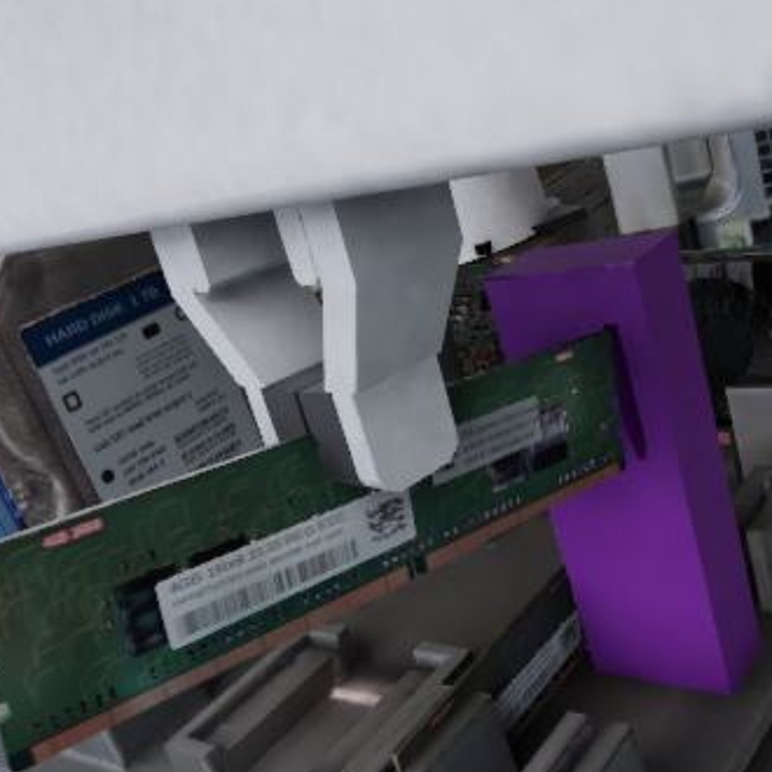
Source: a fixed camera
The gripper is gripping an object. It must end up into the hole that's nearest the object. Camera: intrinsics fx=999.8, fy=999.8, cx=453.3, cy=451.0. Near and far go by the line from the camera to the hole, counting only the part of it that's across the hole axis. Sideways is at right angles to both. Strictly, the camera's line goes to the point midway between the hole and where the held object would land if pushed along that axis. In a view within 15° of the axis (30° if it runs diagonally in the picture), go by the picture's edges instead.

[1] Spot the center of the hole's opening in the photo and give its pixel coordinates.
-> (625, 394)

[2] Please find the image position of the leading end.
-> (615, 400)

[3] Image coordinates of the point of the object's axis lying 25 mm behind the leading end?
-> (537, 433)

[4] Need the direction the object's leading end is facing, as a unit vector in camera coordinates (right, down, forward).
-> [0.72, -0.29, 0.63]

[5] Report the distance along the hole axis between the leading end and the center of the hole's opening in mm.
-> 4.1 mm

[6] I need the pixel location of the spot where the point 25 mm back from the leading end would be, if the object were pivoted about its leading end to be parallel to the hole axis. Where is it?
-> (556, 455)

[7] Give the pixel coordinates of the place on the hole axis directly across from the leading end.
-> (616, 402)

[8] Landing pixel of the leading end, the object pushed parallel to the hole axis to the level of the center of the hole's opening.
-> (624, 392)

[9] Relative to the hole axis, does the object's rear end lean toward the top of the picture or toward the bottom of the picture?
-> Up

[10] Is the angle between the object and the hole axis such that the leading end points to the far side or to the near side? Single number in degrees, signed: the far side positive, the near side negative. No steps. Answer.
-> -1

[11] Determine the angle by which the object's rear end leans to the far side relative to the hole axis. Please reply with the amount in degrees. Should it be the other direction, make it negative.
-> 1
